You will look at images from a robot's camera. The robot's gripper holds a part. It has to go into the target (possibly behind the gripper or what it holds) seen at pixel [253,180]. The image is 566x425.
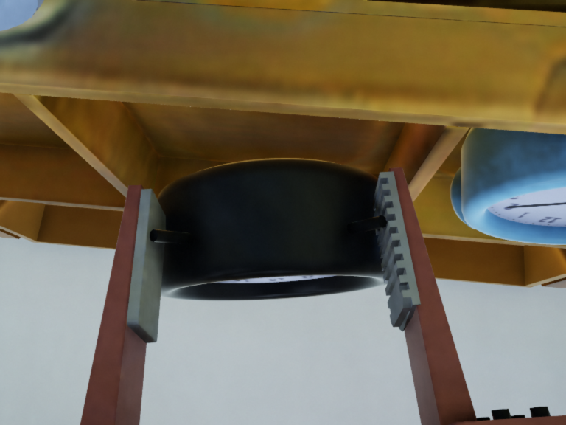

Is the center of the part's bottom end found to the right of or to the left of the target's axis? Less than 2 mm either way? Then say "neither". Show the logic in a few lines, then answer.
Leading end at x=270, y=191, target at x=253, y=180
Gap along the axis ≈ 7.2 mm
Pushed straight in, it lands at x=272, y=174
Its miss has a component of 18.6 px to the right
Scale that way ≈ 2.51 px/mm
Offset = 18.6 / 2.51 = 7.4 mm
=> Right

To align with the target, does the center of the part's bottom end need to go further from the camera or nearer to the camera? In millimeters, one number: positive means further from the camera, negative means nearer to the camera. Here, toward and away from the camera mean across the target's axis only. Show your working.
Leading end at x=270, y=191, target at x=253, y=180
Gap along the axis ≈ 7.2 mm
Pushed straight in, it lands at x=272, y=174
Its miss has a component of 8.8 px nearer to the camera
Scale that way ≈ 0.85 px/mm
Offset = 8.8 / 0.85 = 10.4 mm
=> 10.4
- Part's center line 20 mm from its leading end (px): x=273, y=243
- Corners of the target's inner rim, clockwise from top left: x=31, y=94, x=448, y=125, x=379, y=230, x=149, y=210
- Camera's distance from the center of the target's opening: 19.9 cm
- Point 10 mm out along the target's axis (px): x=250, y=204
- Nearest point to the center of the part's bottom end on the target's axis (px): x=251, y=197
